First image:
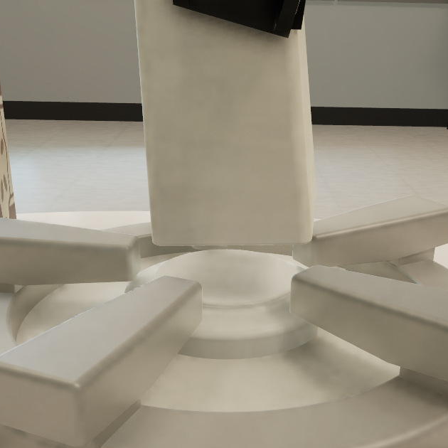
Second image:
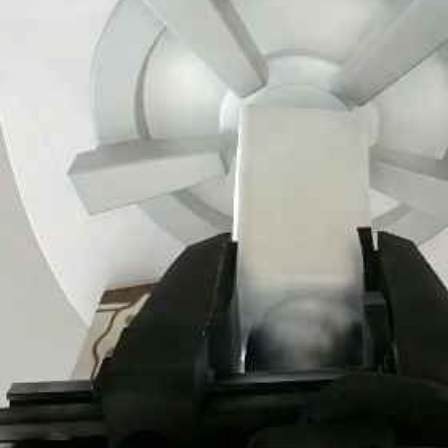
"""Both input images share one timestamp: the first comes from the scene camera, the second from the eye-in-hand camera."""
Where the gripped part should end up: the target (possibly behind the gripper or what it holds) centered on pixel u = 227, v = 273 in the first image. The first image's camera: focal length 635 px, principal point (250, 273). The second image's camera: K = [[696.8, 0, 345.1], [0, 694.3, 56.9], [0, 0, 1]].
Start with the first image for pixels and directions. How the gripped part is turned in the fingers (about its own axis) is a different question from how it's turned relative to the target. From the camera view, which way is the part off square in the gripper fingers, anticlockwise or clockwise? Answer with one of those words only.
clockwise
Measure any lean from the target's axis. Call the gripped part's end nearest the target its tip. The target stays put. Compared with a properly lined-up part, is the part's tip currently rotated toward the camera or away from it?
The tip is rotated 3° away from the camera.
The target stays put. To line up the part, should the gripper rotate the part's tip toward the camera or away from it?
Rotate the tip 3° toward the camera.
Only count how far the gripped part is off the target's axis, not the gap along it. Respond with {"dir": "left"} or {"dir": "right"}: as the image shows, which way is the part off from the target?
{"dir": "right"}
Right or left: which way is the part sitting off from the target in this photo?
right
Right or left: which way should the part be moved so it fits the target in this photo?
left
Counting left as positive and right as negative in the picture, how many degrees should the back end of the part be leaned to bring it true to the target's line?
-5°
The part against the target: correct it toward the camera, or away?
away
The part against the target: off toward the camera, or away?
toward the camera
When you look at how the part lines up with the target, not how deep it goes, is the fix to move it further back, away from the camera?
Yes
